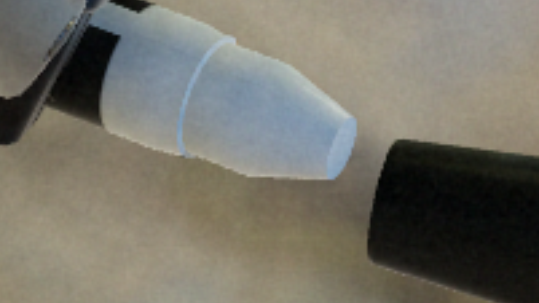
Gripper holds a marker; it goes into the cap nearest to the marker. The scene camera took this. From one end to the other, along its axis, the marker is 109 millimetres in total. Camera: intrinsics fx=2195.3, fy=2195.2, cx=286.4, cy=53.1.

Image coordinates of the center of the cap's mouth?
(384, 201)
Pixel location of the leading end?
(341, 148)
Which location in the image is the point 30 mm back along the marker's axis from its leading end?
(126, 65)
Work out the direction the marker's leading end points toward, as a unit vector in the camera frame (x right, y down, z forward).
[0.88, 0.33, -0.34]
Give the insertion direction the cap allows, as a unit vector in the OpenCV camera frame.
[0.95, 0.20, -0.23]
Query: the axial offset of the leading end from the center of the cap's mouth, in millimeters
5 mm
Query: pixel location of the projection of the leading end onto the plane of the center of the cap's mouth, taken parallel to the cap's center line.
(381, 156)
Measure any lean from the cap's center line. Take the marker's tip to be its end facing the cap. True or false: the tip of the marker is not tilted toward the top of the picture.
True
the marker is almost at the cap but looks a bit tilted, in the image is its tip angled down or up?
its tip is angled down.
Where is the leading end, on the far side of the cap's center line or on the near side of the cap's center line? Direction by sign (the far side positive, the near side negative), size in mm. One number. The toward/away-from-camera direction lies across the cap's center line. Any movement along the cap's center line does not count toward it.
-9
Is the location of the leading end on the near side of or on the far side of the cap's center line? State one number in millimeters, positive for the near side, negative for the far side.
9
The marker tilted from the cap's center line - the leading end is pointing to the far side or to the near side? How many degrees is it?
near side, 6 degrees
